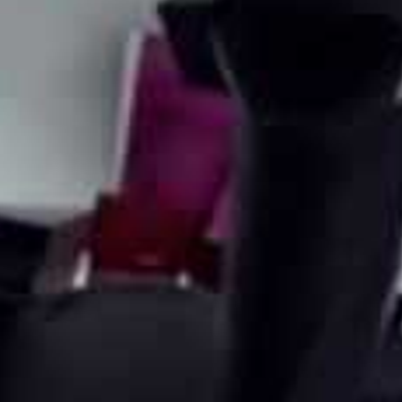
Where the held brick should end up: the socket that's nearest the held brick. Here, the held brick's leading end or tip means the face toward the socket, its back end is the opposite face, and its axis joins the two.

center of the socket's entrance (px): (183, 178)
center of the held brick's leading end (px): (137, 236)
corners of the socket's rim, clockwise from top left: (153, 105), (248, 123), (206, 235), (131, 221)
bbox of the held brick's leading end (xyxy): [91, 190, 197, 270]
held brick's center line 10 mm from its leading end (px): (133, 262)
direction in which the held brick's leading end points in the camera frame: [0.13, -0.92, 0.38]
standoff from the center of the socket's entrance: 31.0 mm
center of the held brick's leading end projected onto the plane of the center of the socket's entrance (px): (146, 175)
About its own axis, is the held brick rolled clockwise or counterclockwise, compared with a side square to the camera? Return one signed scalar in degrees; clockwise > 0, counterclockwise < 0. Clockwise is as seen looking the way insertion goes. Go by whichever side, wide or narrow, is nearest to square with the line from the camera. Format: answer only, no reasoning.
2
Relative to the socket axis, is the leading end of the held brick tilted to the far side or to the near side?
near side
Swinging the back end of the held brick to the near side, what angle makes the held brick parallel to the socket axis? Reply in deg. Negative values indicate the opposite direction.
15
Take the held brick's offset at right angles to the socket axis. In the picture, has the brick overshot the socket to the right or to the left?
It has overshot to the left.
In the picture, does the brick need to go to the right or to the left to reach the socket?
It needs to go to the right.
